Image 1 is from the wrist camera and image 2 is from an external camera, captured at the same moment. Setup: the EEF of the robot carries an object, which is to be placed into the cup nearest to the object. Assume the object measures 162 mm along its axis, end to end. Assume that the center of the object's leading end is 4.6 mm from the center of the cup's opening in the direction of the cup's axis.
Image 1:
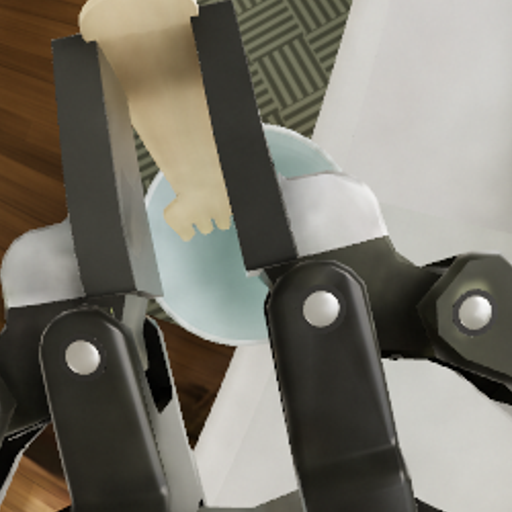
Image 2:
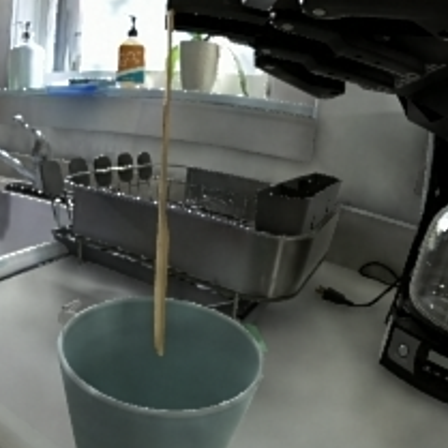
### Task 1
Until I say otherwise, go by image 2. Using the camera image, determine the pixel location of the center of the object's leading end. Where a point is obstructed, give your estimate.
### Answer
(158, 344)
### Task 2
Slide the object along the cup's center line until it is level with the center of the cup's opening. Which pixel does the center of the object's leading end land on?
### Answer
(156, 354)
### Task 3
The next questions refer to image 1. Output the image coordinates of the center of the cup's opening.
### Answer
(243, 232)
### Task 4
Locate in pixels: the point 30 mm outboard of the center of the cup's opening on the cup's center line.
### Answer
(221, 224)
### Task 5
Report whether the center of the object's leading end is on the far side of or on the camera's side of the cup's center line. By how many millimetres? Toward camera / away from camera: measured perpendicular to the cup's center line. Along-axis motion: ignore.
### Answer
far side, 9 mm
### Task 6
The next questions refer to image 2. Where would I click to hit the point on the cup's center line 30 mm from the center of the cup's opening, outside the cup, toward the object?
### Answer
(170, 277)
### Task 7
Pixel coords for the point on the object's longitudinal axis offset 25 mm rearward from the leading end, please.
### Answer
(161, 282)
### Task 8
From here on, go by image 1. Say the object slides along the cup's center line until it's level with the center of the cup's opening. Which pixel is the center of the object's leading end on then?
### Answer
(219, 232)
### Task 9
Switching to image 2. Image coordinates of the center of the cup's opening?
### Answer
(162, 342)
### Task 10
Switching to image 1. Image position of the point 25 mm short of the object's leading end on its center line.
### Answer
(211, 217)
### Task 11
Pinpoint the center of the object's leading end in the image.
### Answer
(216, 231)
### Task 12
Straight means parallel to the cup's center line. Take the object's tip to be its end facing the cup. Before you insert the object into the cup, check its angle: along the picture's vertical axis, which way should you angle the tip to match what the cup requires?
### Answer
Up
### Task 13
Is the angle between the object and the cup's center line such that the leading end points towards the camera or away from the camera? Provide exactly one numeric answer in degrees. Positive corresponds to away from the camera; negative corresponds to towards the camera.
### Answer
10
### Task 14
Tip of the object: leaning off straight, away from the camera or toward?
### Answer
Away
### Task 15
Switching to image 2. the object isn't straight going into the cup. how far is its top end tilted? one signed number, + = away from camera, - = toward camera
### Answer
+13°
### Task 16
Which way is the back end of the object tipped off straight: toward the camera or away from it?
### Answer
The back end is tipped away from the camera.
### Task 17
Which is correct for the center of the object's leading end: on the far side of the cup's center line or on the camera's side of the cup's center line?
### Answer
camera's side
